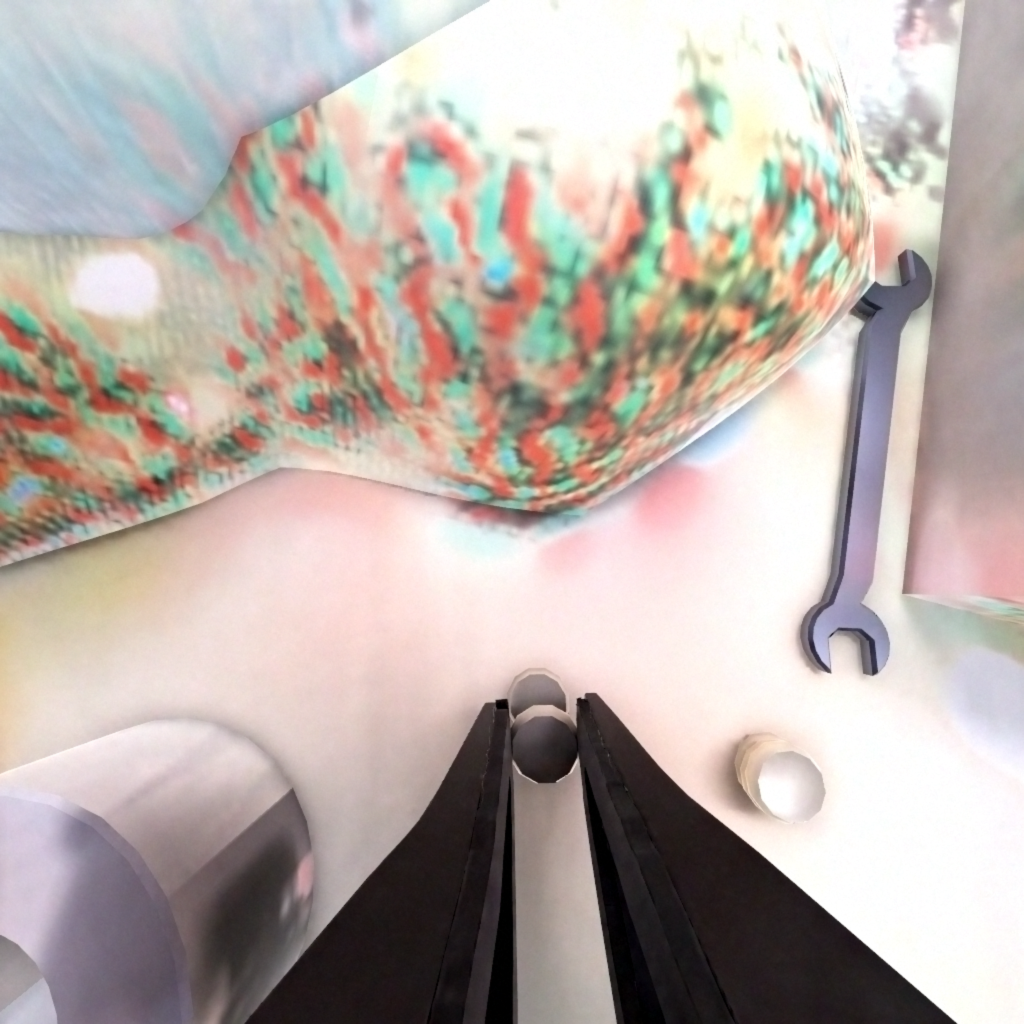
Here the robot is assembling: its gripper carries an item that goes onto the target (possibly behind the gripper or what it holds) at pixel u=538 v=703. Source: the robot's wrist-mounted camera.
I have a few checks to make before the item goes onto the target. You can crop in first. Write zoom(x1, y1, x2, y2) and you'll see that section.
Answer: zoom(470, 630, 680, 840)
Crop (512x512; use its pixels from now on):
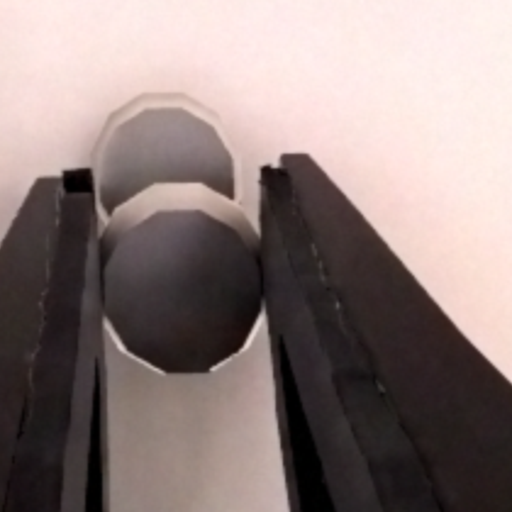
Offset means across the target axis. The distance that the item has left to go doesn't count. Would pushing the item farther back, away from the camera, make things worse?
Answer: Yes
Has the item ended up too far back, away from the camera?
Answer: Yes
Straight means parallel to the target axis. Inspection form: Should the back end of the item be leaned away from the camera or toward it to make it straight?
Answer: The back end should be leaned 6° toward the camera.
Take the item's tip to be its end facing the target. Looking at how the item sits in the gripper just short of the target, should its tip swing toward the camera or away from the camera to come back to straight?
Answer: Its tip should swing 6° away from the camera.
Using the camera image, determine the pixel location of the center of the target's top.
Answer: (166, 179)
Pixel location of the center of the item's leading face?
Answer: (179, 266)
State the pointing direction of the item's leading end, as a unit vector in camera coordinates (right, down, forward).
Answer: [0.03, 0.07, 1.00]
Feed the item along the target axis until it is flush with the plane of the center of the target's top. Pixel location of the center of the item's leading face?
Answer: (175, 235)
